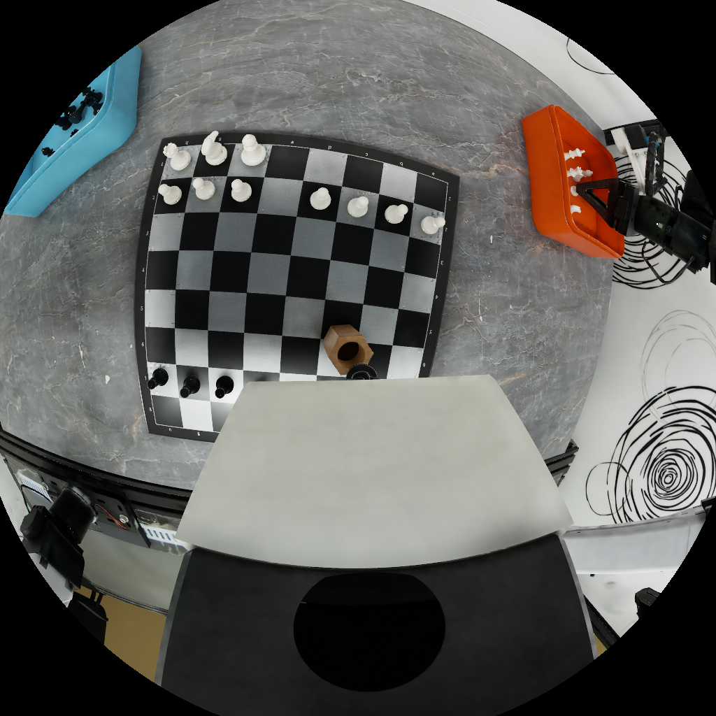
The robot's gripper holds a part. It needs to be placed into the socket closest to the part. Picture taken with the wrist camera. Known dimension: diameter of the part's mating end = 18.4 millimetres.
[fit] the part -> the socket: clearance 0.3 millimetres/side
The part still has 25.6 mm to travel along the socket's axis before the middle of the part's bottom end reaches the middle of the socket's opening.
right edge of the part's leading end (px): (376,376)
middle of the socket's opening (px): (351,355)
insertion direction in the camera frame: [-0.22, -0.28, 0.93]
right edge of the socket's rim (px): (365,354)
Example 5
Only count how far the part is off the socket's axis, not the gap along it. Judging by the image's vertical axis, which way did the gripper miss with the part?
Down
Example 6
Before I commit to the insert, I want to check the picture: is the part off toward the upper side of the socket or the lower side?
It's off toward the lower side in the picture.
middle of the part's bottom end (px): (361,376)
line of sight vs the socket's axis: 19.8°
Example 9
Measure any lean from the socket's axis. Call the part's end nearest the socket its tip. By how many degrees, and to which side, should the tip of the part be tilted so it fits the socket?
12.0° to the left
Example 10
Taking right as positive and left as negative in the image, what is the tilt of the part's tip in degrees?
12.0°
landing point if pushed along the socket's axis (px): (352,363)
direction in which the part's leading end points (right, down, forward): [-0.01, -0.37, 0.93]
